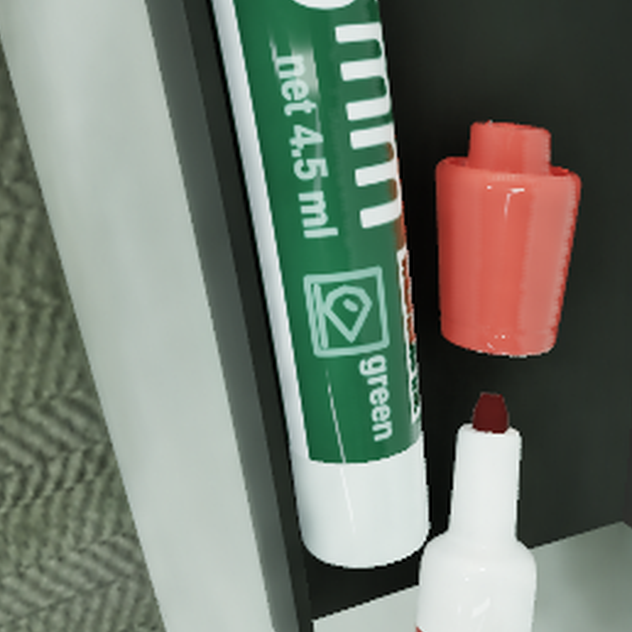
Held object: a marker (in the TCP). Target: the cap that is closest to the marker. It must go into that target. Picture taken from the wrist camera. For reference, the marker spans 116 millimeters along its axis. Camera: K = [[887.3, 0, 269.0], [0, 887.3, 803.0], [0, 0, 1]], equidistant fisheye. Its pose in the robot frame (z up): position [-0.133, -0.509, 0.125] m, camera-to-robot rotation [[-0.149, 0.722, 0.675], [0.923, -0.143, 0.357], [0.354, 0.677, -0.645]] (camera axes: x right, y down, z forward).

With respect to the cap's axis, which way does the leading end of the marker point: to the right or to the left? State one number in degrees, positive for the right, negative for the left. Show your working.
Leading end at (492, 394)
30 mm back along its center line: (476, 594)
If it were straight, that would be at (473, 574)
The difference has a component of 4.8 px to the right
At about 6.59 px/mm, that's 4.8 / 6.59 = 0.7 mm
Its rear end leans asin(0.7 / 30) = 1° that way, so its leading end points to the left
Answer: -1

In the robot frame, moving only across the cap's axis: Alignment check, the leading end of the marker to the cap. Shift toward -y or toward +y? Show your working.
Move to the right ≈ 0.2 mm, along [-0.17, 0.80, 0.57]
Move away from the viewer ≈ 2.9 mm, along [-0.13, 0.55, -0.82]
y: 0.2 × 0.8 + 2.9 × 0.55 = 1.8 mm
Answer: +y

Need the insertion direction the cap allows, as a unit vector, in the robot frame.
[-0.98, -0.21, 0.01]

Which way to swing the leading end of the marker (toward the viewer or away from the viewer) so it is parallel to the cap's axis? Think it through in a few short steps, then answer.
Leading end at (492, 394)
30 mm back along its center line: (476, 594)
If it were straight, that would be at (473, 574)
The difference has a component of 23.4 px toward the viewer
At about 3.59 px/mm, that's 23.4 / 3.59 = 6.5 mm
Its rear end leans asin(6.5 / 30) = 13° that way, so its leading end points away from the viewer
Answer: Toward

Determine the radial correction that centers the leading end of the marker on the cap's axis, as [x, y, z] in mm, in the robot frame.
[-0.4, 1.8, -2.3]

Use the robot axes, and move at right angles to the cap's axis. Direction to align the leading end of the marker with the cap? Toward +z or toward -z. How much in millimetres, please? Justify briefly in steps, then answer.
Move to the right ≈ 0.2 mm, along [-0.17, 0.80, 0.57]
Move away from the viewer ≈ 2.9 mm, along [-0.13, 0.55, -0.82]
z: 0.2 × 0.57 + 2.9 × -0.82 = -2.3 mm
Answer: -z, 2.3 mm
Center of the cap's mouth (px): (497, 338)
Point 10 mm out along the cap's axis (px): (492, 403)
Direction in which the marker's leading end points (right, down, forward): [-0.02, -0.81, -0.58]
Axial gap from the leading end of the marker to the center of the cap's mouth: 7.4 mm
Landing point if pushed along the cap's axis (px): (496, 344)
